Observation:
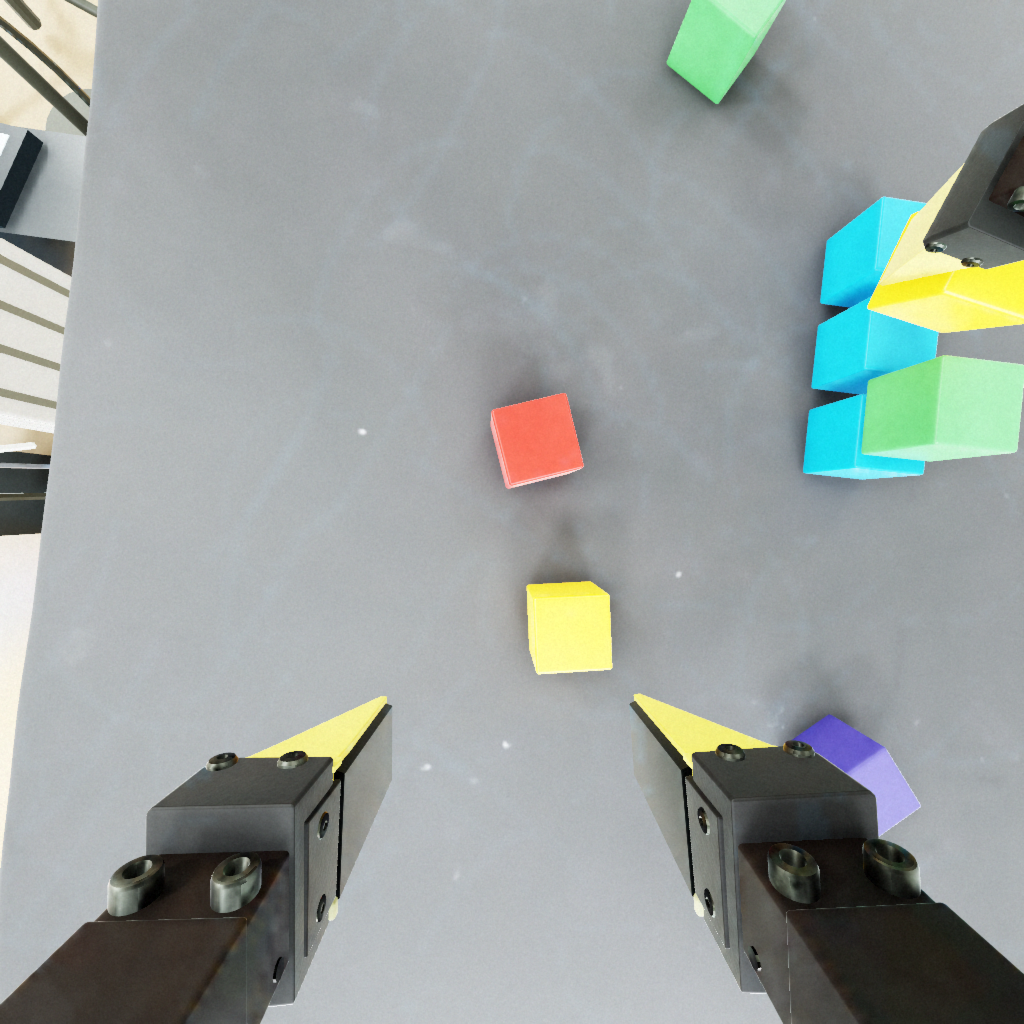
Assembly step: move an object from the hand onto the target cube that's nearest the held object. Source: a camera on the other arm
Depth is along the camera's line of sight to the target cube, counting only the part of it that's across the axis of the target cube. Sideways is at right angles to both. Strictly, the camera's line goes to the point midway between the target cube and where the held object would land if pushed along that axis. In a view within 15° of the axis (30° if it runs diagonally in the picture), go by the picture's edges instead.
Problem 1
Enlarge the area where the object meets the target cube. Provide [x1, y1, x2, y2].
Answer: [694, 160, 1024, 490]
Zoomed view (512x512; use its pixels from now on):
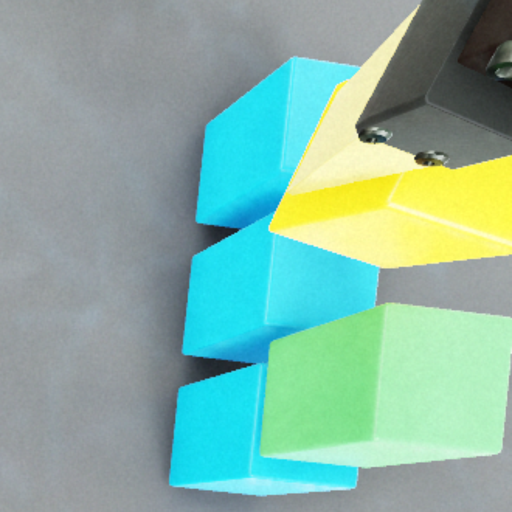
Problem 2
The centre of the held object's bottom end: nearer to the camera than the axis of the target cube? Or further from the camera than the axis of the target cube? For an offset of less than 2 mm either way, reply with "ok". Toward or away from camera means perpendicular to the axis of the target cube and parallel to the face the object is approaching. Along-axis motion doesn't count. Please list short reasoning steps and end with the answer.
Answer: Leading end at (360, 179), target cube at (326, 273)
Gap along the axis ≈ 25.6 mm
Pushed straight on, it lands at (261, 232)
Its miss has a component of 43.9 px nearer to the camera
Scale that way ≈ 3.7 px/mm
Offset = 43.9 / 3.7 = 11.9 mm
Final answer: Nearer
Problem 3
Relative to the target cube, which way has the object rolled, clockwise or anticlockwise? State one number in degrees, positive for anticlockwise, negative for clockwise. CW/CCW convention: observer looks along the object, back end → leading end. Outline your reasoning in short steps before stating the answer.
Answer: Across its leading end, its midline runs from (324, 250) to (398, 104)
Matched to the target cube, that would run from (335, 253) to (387, 101)
So it's rolled about 10° clockwise
Final answer: -10
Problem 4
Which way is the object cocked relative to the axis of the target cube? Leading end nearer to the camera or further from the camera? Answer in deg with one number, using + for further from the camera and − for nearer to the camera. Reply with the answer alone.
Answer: +11
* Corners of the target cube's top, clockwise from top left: (277, 207), (387, 222), (374, 338), (264, 324)
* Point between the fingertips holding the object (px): (384, 172)
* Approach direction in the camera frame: [-0.06, -0.01, 1.00]
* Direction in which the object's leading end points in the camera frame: [0.02, -0.29, 0.96]
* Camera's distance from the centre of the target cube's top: 24.6 cm
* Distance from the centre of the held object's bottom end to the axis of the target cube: 20.5 mm
